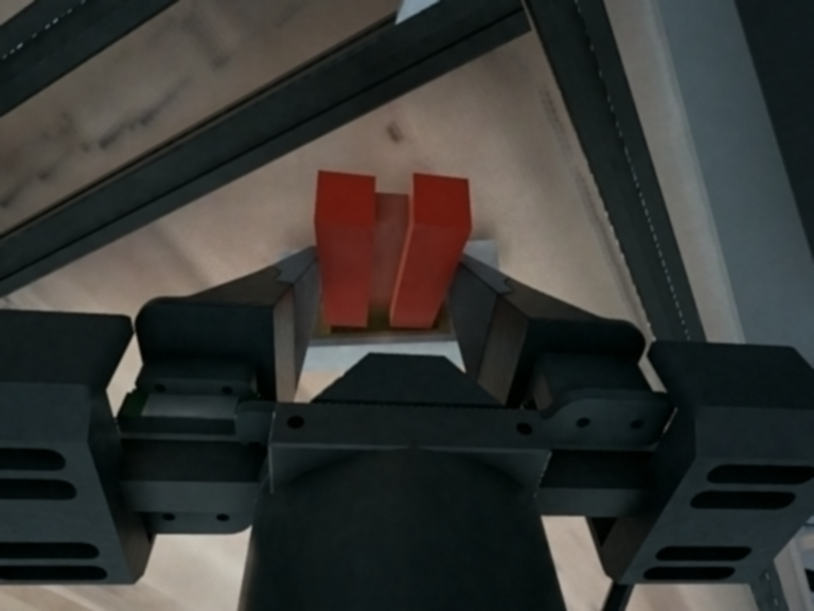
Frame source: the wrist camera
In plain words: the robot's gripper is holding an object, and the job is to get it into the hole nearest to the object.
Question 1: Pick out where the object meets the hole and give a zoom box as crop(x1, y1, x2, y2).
crop(260, 140, 530, 410)
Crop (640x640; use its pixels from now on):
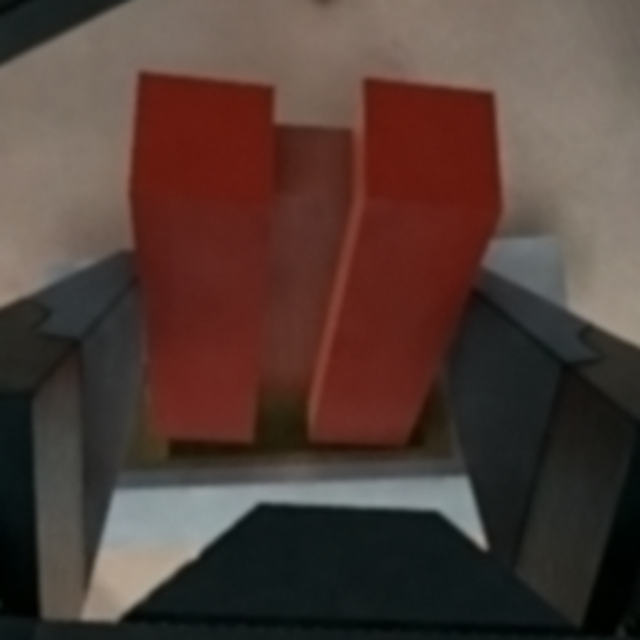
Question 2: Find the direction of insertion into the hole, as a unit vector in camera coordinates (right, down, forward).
[0.08, 0.47, 0.88]
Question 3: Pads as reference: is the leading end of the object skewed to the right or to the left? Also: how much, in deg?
right, 0.4°
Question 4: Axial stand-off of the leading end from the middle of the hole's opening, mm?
3.3 mm
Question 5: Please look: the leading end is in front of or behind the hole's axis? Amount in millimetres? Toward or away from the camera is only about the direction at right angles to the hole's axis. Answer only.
in front, 2.3 mm
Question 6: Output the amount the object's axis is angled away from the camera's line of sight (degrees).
27.8°
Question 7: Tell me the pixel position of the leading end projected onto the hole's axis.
(280, 380)
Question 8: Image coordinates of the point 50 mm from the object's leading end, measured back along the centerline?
(308, 216)
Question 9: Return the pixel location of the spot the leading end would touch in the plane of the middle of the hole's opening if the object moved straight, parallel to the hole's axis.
(283, 402)
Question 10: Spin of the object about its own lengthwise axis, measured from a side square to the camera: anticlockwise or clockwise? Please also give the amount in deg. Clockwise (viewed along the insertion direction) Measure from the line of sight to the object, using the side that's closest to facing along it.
anticlockwise, 6.8°
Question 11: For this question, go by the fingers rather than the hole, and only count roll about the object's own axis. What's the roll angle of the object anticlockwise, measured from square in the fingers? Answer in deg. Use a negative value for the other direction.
+0.1
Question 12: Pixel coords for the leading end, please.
(281, 393)
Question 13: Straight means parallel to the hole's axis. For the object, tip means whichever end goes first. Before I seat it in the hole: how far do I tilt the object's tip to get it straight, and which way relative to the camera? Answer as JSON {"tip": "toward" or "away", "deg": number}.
{"tip": "toward", "deg": 3.2}
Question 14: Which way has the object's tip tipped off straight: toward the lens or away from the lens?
Away from the lens, by 3.2°.
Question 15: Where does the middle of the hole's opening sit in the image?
(282, 390)
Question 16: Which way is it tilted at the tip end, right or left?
left
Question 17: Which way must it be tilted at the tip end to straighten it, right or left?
right
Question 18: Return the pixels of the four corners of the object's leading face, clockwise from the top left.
(160, 339), (401, 351), (403, 448), (154, 438)
